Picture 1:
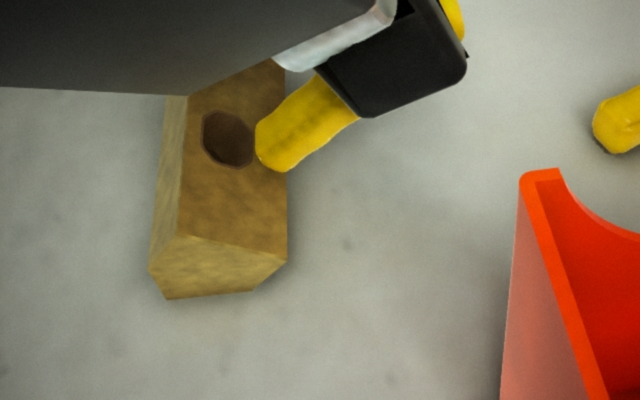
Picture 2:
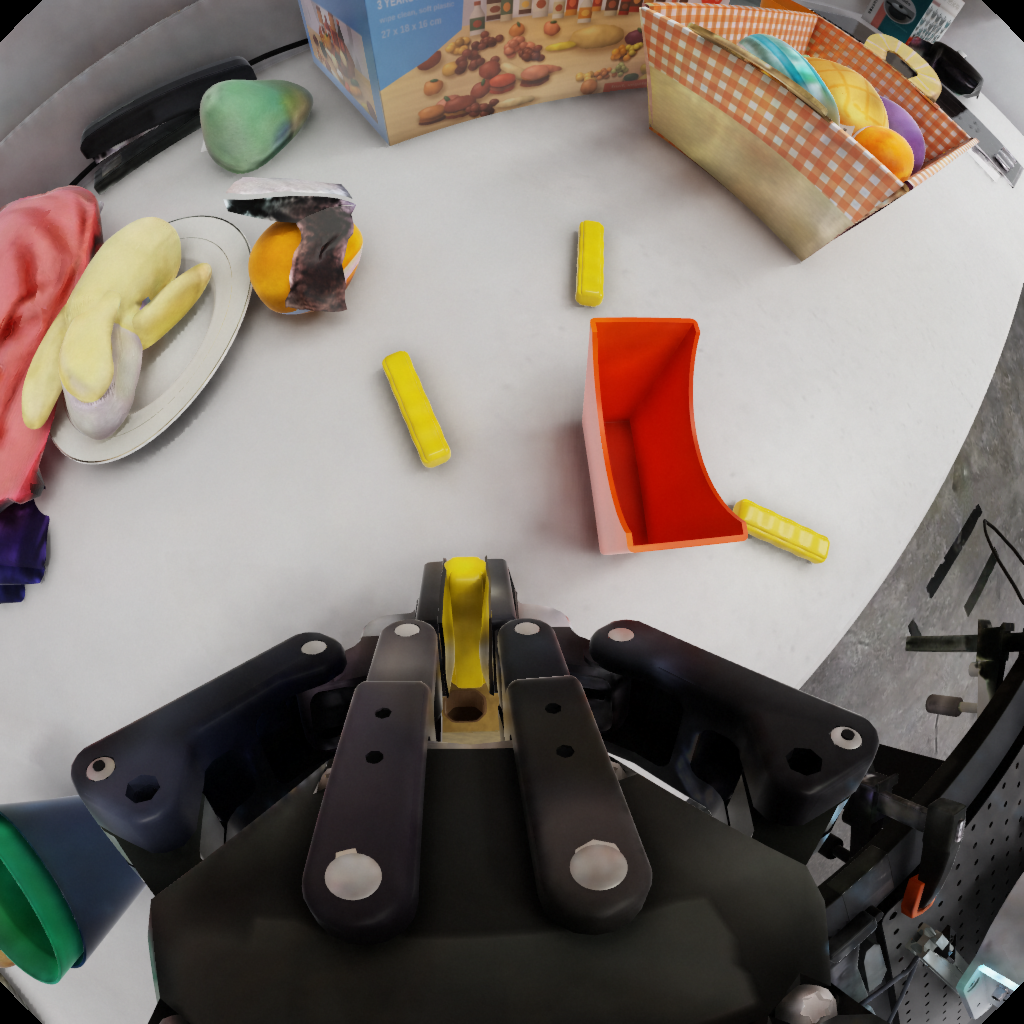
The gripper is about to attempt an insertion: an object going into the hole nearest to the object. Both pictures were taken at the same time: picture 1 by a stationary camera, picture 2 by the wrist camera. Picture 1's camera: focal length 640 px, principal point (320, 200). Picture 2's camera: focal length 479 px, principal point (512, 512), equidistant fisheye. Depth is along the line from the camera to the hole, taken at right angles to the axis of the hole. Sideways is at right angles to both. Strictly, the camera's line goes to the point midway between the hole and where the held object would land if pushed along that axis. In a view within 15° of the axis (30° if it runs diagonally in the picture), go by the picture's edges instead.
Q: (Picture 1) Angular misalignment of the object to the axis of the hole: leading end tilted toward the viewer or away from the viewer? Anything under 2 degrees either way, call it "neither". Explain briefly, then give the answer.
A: If it were straight, the object would be seen about 44° from end-on
It's seen about 50° from end-on
Its tail end leans 50 - 44 = 6° away from the viewer, so its leading end points toward the viewer
Answer: toward

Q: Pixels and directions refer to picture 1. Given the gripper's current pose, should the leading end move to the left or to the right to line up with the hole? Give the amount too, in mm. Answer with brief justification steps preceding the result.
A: Leading end at (269, 150), hole at (227, 139)
Gap along the axis ≈ 3.1 mm
Pushed straight in, it lands at (263, 157)
Its miss has a component of 39.0 px to the right
Scale that way ≈ 4.41 px/mm
Offset = 39.0 / 4.41 = 8.8 mm
Answer: left, 8.8 mm

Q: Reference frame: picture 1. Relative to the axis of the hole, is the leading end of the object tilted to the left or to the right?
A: left
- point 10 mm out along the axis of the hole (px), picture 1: (246, 114)
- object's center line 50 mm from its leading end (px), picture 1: (436, 15)
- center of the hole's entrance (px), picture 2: (464, 705)
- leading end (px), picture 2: (469, 678)
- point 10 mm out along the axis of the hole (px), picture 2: (464, 693)
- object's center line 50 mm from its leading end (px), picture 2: (465, 573)
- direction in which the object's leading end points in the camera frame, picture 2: [-0.04, 0.83, 0.56]
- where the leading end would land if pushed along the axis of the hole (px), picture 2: (469, 682)
